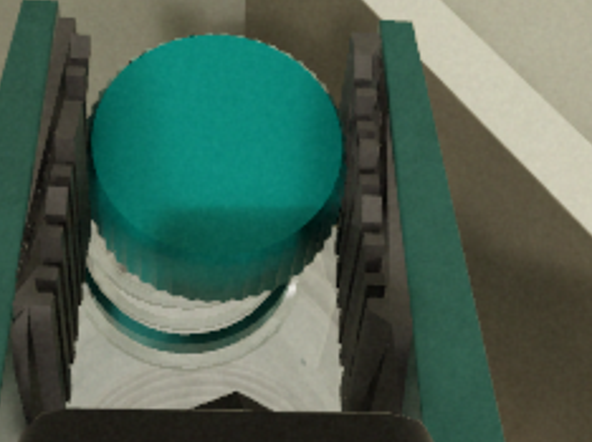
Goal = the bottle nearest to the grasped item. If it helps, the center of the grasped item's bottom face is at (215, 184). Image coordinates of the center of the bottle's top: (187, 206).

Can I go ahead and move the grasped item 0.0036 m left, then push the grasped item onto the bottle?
Yes. It's already straight, so go ahead.
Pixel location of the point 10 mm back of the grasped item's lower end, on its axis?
(218, 148)
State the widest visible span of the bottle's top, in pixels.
215
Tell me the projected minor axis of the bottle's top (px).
192
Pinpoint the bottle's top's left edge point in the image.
(77, 209)
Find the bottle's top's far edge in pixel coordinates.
(186, 112)
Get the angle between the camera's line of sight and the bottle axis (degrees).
25
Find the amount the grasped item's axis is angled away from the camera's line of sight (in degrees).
26
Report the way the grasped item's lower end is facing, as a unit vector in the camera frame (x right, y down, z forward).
[-0.13, 0.41, 0.90]
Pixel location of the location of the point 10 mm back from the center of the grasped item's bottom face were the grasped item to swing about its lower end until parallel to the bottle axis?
(215, 147)
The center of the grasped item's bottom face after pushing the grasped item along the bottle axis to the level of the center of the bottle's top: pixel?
(215, 206)
